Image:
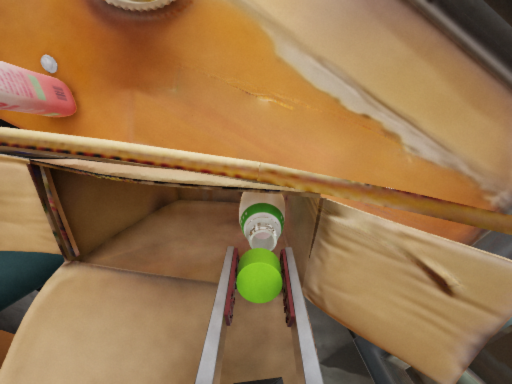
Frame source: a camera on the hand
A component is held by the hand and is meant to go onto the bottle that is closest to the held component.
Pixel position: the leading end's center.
x=259, y=267

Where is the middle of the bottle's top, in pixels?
x=262, y=242

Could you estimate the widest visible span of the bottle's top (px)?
27

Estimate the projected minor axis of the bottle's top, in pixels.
23

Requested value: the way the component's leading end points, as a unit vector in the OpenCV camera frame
[0.02, -0.17, 0.99]

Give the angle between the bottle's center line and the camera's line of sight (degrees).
35

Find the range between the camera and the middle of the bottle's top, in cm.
14.5 cm

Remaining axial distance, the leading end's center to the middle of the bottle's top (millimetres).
26 mm

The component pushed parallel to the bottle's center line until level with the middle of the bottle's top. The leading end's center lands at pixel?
x=259, y=245

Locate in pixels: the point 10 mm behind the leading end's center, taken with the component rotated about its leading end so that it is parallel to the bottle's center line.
x=259, y=278

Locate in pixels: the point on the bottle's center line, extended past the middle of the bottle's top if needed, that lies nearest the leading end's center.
x=263, y=263

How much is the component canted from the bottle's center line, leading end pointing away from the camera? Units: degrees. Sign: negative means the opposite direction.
8

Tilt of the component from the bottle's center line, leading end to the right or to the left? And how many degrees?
0°

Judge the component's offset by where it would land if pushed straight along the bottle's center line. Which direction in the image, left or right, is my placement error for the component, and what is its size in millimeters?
Left, 3 mm

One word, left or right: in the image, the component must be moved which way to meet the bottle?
right

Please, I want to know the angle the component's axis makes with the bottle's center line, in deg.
8
